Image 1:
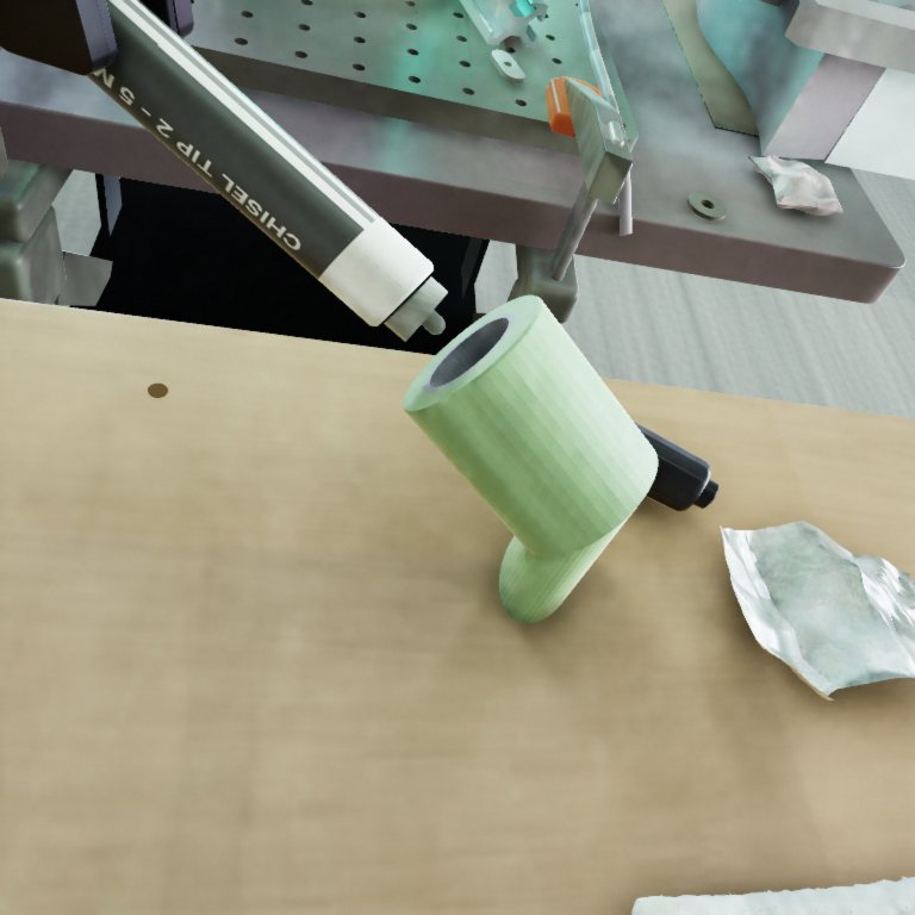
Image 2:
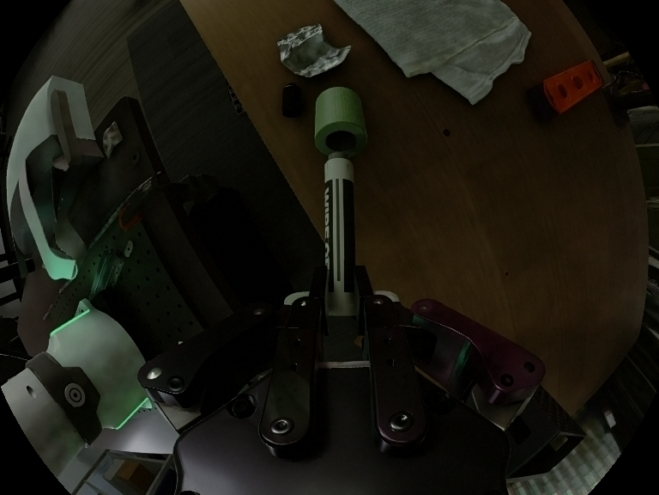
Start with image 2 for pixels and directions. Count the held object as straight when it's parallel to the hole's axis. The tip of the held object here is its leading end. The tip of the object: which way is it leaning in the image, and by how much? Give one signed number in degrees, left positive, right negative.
-1.7°

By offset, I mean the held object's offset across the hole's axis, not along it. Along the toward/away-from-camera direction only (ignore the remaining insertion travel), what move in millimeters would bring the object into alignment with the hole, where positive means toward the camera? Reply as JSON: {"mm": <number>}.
{"mm": 3.6}

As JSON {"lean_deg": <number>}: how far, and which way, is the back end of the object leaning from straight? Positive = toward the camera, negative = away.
{"lean_deg": -12.6}

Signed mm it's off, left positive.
2.0 mm

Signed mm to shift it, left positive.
-2.0 mm

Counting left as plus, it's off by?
2.0 mm
